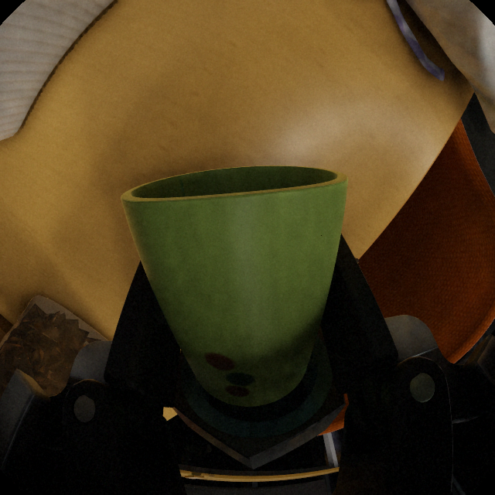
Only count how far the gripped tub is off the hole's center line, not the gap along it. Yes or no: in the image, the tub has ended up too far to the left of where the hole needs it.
Yes
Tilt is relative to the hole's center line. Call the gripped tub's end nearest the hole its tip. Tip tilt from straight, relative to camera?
4° toward the camera.
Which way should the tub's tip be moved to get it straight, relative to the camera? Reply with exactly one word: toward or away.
away
